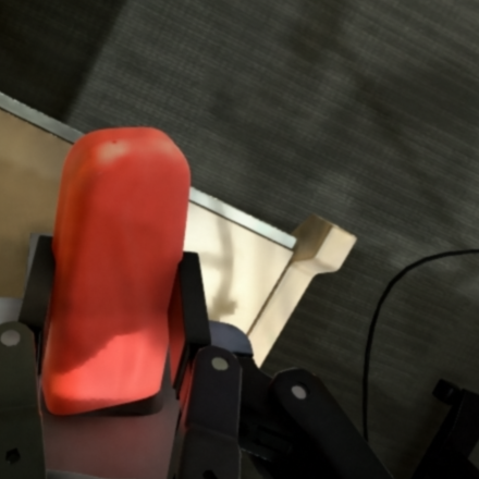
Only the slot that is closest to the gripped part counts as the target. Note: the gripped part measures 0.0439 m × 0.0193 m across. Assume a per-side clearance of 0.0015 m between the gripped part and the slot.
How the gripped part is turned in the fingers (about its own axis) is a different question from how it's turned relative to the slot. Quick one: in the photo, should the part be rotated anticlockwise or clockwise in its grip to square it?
It should be rotated clockwise in its grip.

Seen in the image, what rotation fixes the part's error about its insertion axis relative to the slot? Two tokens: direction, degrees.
clockwise 13
